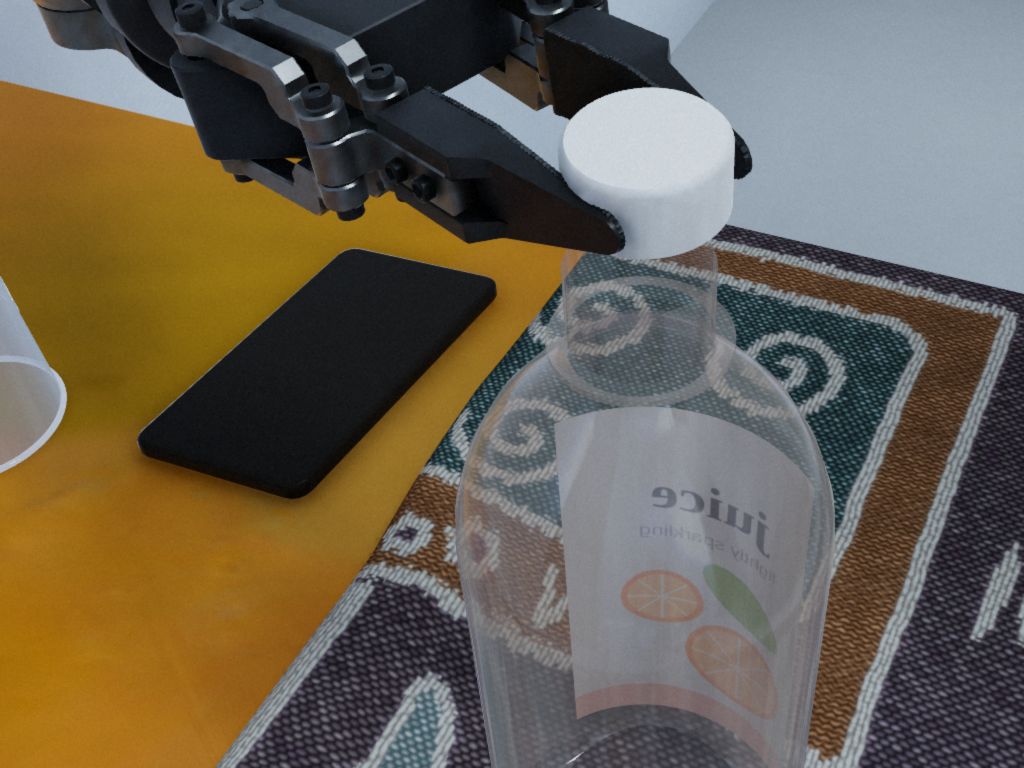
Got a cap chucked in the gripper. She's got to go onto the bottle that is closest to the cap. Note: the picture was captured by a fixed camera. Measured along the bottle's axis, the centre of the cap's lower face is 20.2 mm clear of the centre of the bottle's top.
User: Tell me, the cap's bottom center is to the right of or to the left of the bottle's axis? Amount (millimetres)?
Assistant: 2 mm right

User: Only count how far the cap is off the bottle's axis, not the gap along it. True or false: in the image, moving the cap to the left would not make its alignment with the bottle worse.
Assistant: True

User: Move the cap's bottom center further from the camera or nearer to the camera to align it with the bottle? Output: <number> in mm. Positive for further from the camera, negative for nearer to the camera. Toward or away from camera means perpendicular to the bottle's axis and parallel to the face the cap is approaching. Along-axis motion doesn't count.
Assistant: -15

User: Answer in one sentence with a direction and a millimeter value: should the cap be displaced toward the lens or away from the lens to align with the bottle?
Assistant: It should be displaced 15 mm toward the lens.

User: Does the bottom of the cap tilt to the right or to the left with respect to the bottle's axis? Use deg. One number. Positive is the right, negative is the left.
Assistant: 1

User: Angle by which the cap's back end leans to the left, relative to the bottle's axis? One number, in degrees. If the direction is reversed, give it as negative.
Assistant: 1

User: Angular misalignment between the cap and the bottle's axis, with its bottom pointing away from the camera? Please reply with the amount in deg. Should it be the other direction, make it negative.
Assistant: 5

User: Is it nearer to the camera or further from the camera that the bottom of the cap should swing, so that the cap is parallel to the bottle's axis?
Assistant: Nearer

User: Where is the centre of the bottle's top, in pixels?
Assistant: [638, 331]

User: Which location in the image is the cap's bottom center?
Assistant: [647, 201]

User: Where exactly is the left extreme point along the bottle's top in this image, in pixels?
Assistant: [543, 333]

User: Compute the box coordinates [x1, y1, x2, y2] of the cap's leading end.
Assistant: [562, 149, 733, 259]

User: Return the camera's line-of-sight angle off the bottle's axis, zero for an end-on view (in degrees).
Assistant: 49

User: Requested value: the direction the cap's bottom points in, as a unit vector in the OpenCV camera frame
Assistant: [0.10, 0.67, 0.74]

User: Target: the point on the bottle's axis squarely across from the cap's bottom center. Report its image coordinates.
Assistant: [637, 248]

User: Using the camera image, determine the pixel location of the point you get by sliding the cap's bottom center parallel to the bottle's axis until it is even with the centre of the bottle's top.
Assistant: [648, 284]

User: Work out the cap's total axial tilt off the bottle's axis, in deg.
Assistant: 5
